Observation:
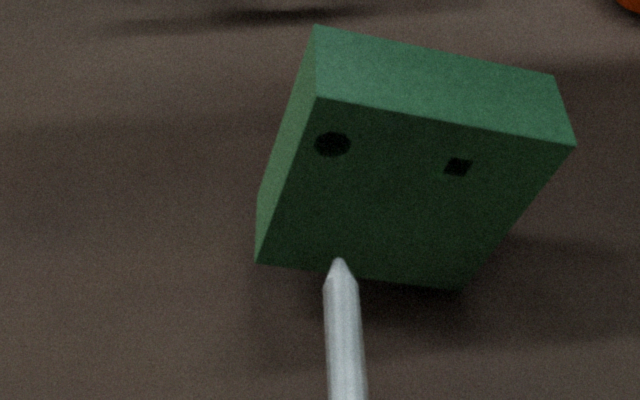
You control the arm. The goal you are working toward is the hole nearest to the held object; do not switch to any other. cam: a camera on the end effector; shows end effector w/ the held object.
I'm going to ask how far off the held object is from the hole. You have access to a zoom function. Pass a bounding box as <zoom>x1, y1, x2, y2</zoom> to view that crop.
<zoom>180, 60, 520, 400</zoom>
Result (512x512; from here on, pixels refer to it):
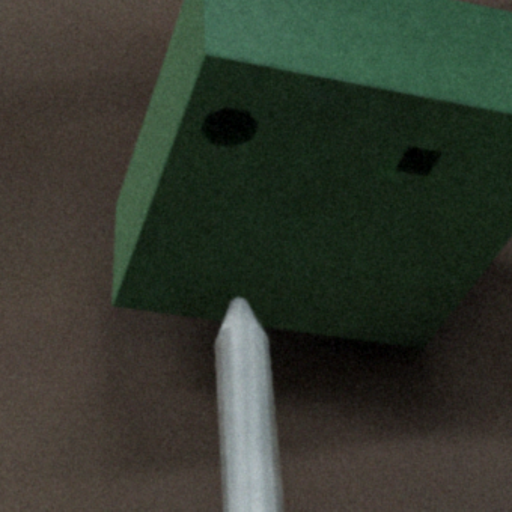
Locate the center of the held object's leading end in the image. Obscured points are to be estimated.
(238, 301)
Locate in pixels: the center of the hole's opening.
(229, 127)
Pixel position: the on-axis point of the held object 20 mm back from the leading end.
(247, 419)
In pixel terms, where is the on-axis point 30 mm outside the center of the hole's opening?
(236, 278)
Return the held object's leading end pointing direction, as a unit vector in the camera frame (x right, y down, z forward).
[-0.04, -0.72, 0.69]
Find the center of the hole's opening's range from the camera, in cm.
17.5 cm
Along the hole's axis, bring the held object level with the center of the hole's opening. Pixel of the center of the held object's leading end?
(230, 139)
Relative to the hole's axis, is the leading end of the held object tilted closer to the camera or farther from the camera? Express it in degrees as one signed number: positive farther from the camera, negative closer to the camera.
4
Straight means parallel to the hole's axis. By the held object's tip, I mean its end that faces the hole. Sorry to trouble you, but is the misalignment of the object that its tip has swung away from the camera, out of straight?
Yes
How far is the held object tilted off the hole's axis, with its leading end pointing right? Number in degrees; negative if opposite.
-1
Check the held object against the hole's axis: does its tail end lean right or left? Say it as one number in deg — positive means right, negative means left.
1
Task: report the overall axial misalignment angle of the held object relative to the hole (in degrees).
4
